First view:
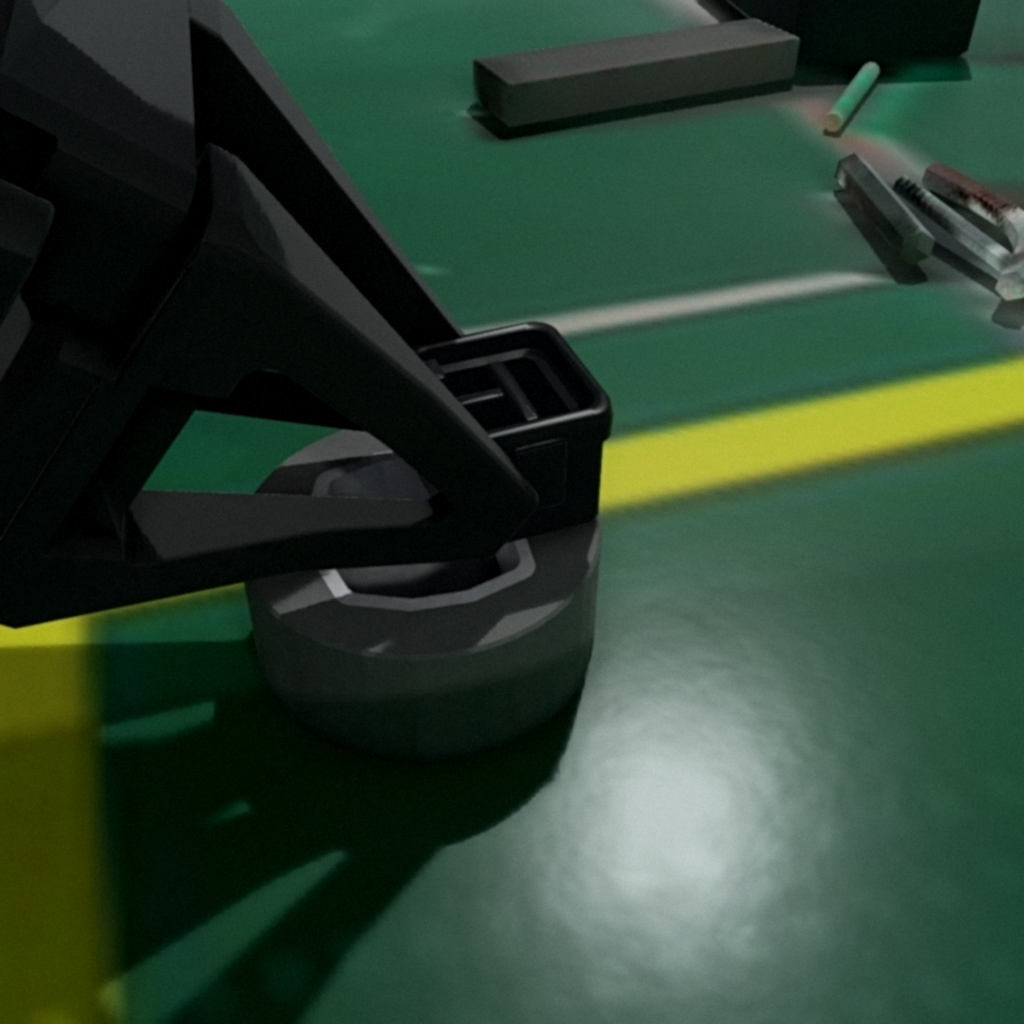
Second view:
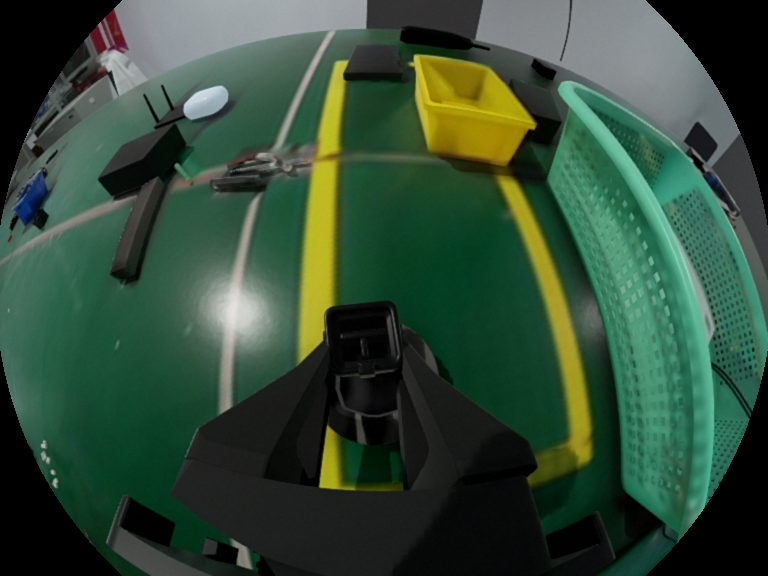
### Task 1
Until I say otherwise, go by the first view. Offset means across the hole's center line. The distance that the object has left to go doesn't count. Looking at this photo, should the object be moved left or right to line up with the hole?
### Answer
It should be moved left.

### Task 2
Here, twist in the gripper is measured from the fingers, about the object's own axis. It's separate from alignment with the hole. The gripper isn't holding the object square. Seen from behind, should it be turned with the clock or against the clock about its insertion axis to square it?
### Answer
It should be turned with the clock.

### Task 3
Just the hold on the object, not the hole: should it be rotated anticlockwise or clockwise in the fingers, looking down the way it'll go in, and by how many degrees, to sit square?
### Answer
Clockwise, 9°

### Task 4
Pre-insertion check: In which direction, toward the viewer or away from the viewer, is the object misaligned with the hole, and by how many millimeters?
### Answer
Away from the viewer, 7.4 mm

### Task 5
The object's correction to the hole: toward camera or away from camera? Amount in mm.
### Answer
Toward camera, 7.4 mm.
